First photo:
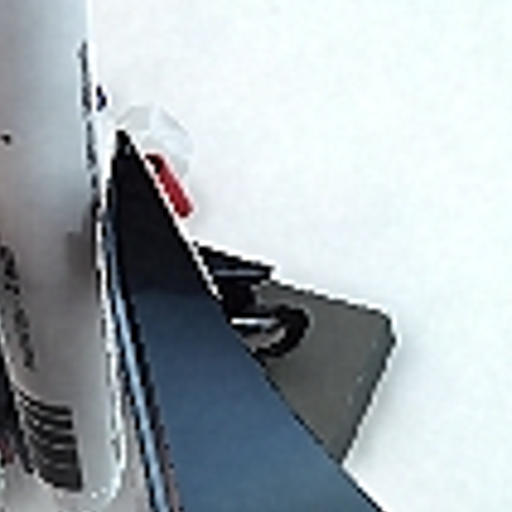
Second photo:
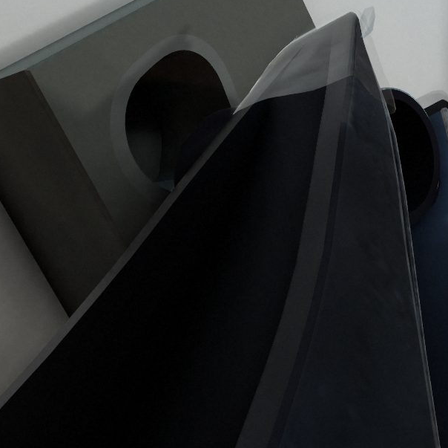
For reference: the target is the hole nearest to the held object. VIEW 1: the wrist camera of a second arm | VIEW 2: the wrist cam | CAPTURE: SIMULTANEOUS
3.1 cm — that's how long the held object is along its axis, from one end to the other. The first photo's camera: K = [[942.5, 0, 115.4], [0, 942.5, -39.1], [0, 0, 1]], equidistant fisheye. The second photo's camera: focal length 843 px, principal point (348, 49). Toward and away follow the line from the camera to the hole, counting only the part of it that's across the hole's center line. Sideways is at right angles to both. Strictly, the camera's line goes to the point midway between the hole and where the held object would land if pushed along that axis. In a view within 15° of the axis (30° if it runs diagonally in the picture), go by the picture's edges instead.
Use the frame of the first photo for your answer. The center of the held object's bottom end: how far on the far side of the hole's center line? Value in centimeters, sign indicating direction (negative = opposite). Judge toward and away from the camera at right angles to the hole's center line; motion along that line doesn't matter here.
-0.1

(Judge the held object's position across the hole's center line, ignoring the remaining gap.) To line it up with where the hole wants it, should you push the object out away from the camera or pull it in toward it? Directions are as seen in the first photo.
Push out

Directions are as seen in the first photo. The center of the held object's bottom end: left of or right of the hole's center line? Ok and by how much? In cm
left, 0.8 cm

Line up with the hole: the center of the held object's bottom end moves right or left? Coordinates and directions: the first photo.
right
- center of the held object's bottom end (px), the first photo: (256, 337)
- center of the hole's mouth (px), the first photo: (279, 329)
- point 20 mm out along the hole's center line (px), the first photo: (266, 305)
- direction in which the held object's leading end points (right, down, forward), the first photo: [0.35, 0.69, 0.63]
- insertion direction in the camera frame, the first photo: [0.35, 0.69, 0.63]
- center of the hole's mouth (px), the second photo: (185, 120)
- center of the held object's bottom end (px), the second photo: (220, 173)
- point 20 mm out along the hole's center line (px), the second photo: (283, 98)
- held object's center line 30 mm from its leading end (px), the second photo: (395, 149)
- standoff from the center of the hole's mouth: 0.7 cm
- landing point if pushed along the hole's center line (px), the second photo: (189, 178)
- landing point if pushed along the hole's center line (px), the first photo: (260, 344)
